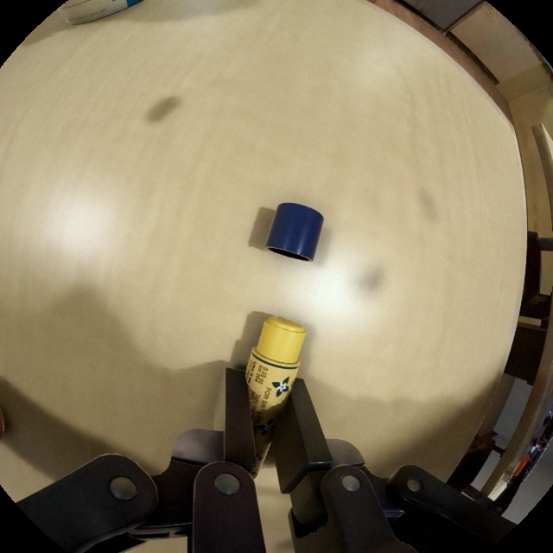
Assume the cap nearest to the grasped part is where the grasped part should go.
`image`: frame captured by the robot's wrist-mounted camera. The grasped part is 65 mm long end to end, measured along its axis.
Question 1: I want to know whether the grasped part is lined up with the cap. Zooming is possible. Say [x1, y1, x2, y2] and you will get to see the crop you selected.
[190, 230, 450, 490]
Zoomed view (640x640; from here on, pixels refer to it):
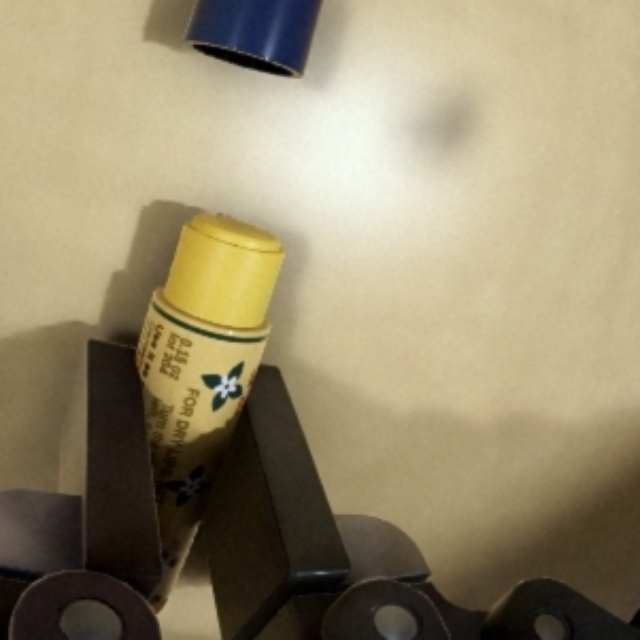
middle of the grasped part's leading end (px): (238, 226)
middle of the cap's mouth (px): (242, 60)
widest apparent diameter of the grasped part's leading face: 104 px
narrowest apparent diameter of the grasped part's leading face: 14 px
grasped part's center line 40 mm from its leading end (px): (157, 480)
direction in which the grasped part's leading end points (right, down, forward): [0.28, -0.96, 0.03]
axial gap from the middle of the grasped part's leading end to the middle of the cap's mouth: 2.04 cm
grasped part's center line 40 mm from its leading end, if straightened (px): (157, 478)
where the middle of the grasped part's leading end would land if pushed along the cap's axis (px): (283, 73)
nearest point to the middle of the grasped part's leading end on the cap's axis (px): (197, 215)

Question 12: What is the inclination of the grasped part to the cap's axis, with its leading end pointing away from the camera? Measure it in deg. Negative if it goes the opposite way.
1

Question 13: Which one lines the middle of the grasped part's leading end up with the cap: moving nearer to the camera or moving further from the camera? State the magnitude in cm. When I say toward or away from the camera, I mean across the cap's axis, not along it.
nearer, 0.13 cm
